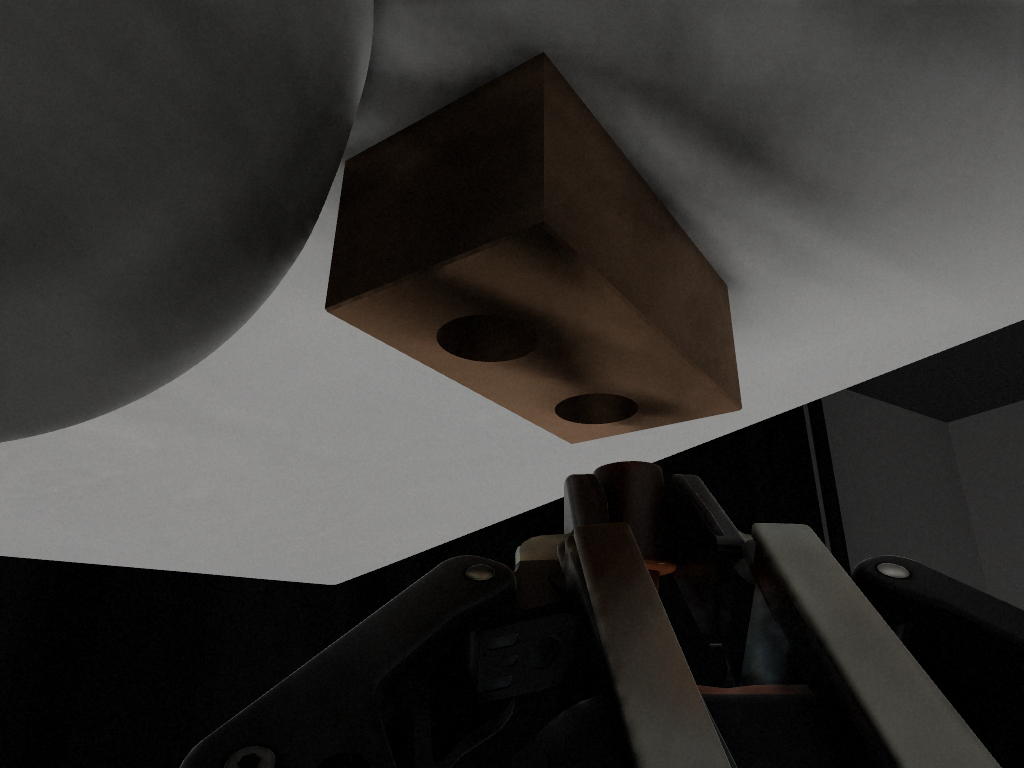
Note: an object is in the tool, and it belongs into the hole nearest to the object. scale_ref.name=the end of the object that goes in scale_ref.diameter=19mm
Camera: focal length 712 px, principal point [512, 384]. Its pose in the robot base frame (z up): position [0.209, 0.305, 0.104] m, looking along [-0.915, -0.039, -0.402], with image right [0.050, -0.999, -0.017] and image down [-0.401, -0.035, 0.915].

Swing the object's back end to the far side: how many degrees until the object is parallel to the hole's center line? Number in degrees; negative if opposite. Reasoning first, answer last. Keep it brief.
If it were straight, the object would be seen about 73° from end-on
It's seen about 73° from end-on
Its back end leans 73 - 73 = 0°
So: 0

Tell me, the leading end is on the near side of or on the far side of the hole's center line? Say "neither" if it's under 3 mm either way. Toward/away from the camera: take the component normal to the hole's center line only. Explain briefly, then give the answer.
Leading end at [627, 471], hole at [596, 409]
Gap along the axis ≈ 15.8 mm
Pushed straight in, it lands at [624, 411]
Its miss has a component of 2.9 px to the far side
Scale that way ≈ 1.44 px/mm
Offset = 2.9 / 1.44 = 2.0 mm
So: neither

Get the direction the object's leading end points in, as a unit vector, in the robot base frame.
[-0.01, 0.02, -1.00]

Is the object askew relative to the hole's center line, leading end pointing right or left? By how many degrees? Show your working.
Leading end at [627, 471]
10 mm back along its center line: [630, 511]
If it were straight, that would be at [629, 511]
The difference has a component of 1.0 px right
At about 4.22 px/mm, that's 1.0 / 4.22 = 0.2 mm
Its back end leans asin(0.2 / 10) = 1° that way, so its leading end points left
So: Left, 1°

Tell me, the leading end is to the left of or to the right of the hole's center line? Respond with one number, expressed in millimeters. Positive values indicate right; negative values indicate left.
7.0

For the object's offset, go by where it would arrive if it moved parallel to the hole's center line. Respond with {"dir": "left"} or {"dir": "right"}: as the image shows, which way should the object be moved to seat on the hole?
{"dir": "left"}

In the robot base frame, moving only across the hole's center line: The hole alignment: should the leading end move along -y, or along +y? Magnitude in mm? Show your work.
Move right ≈ -7.0 mm, along [0.19, -0.98, 0.00]
Move to the far side ≈ -2.0 mm, along [-0.98, -0.19, 0.00]
y: -7.0 × -0.98 + -2.0 × -0.19 = 7.2 mm
So: +y, 7.2 mm

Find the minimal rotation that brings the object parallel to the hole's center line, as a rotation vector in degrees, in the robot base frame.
[-1, 0, 0]
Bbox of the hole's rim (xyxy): [554, 393, 638, 424]
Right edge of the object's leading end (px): [662, 469]
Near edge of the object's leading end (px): [627, 460]
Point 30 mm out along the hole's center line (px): [600, 527]
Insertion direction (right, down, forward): [0.02, -0.92, 0.40]
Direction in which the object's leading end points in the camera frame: [-0.01, -0.91, 0.41]
